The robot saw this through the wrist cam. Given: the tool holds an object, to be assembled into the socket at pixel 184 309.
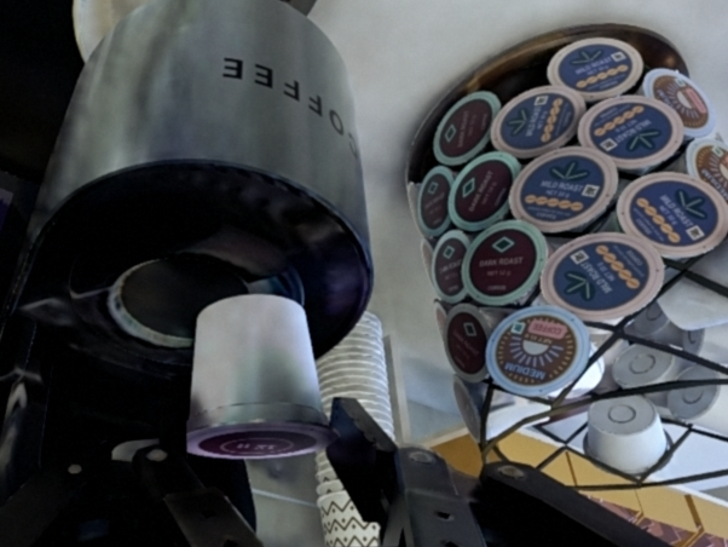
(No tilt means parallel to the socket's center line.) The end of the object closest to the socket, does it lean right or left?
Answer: It leans left.
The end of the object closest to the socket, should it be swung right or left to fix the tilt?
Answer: It should be swung right.
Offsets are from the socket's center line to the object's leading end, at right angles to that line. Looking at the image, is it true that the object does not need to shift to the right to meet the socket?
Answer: Yes
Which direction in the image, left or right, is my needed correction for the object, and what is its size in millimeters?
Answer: Left, 23.5 mm
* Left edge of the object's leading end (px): (196, 319)
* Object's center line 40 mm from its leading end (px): (256, 431)
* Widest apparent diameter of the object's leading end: 108 px
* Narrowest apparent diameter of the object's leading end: 47 px
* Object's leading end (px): (250, 318)
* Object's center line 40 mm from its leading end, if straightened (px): (247, 424)
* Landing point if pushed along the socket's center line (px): (250, 301)
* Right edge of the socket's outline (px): (259, 314)
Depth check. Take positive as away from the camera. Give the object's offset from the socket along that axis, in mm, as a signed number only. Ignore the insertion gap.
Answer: -7.1
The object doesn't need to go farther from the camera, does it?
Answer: Yes, it does.
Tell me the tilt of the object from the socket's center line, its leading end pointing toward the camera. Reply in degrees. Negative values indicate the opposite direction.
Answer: 9.3
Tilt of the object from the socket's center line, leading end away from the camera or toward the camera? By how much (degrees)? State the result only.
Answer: Toward, 9.3°
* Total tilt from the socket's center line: 10.6°
